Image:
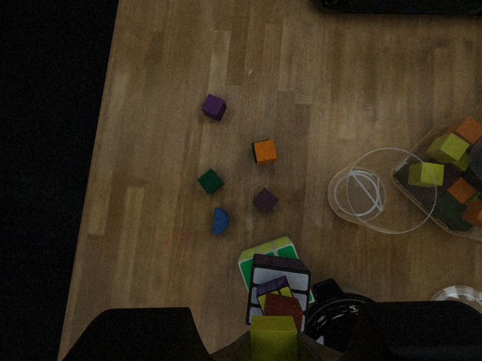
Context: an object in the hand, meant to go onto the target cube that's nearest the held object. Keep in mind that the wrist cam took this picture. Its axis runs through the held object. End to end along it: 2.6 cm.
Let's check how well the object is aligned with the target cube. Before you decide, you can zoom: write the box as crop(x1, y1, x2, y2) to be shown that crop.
crop(230, 251, 340, 361)
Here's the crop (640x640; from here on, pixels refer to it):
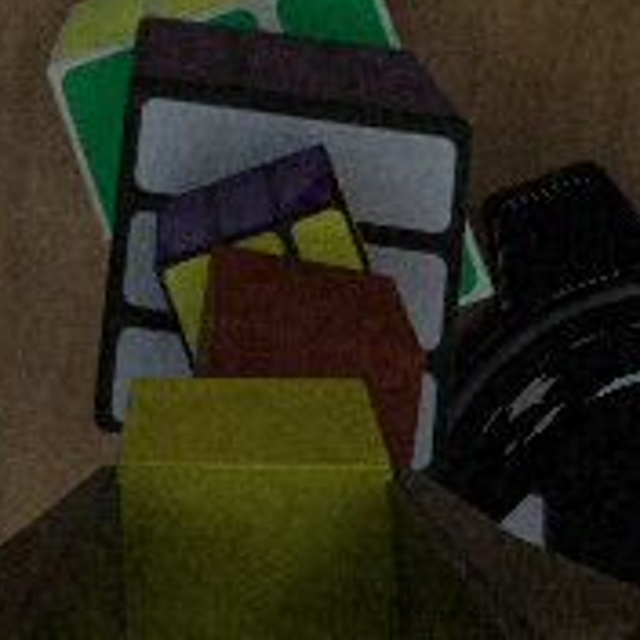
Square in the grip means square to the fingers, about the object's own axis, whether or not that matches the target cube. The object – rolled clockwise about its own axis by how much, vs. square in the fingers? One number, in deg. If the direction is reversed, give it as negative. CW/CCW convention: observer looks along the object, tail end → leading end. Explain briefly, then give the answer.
Across its leading end, its midline runs from [134, 505] to [372, 507]
Square in the fingers, that would run from [134, 507] to [371, 505]
So it's rolled about 1° clockwise
=> 1
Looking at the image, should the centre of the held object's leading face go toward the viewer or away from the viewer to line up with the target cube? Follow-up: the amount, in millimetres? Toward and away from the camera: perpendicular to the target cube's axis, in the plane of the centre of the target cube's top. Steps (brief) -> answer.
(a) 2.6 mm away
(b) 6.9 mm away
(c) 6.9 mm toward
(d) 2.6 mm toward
Leading end at [252, 506], target cube at [306, 444]
Gap along the axis ≈ 17.9 mm
Pushed straight on, it lands at [245, 426]
Its miss has a component of 22.8 px toward the viewer
Scale that way ≈ 8.81 px/mm
Offset = 22.8 / 8.81 = 2.6 mm
=> a
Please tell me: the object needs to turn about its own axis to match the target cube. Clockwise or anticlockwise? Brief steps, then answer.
Across its leading end, its midline runs from [134, 505] to [372, 507]
Matched to the target cube, that would run from [135, 480] to [371, 533]
So it's rolled about 11° anticlockwise
=> Clockwise
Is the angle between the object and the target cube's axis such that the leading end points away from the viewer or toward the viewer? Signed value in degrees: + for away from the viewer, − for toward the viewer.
7
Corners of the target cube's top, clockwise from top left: [215, 312], [428, 354], [399, 579], [183, 533]
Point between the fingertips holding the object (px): [242, 501]
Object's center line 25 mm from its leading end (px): [260, 619]
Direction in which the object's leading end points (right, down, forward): [0.10, 0.22, 0.97]
